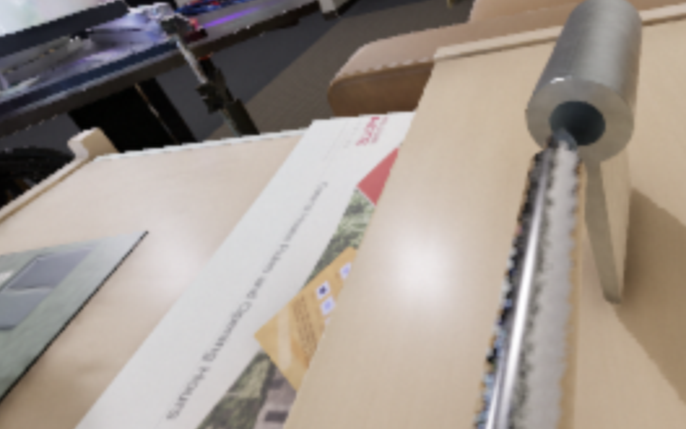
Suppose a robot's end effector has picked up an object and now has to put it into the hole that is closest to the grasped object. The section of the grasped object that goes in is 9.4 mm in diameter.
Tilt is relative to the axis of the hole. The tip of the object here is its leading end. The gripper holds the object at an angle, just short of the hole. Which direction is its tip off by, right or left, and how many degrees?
Left, 5.3 degrees
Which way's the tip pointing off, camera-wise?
Away from the camera.
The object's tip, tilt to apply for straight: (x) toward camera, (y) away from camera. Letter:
x
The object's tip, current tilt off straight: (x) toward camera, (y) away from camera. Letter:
y
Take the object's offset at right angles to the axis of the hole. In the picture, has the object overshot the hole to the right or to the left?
It has overshot to the left.
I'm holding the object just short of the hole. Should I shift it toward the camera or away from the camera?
I should shift it away from the camera.
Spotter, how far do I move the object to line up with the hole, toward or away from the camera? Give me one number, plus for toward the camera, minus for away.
-1.1 mm
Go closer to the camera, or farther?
Farther.
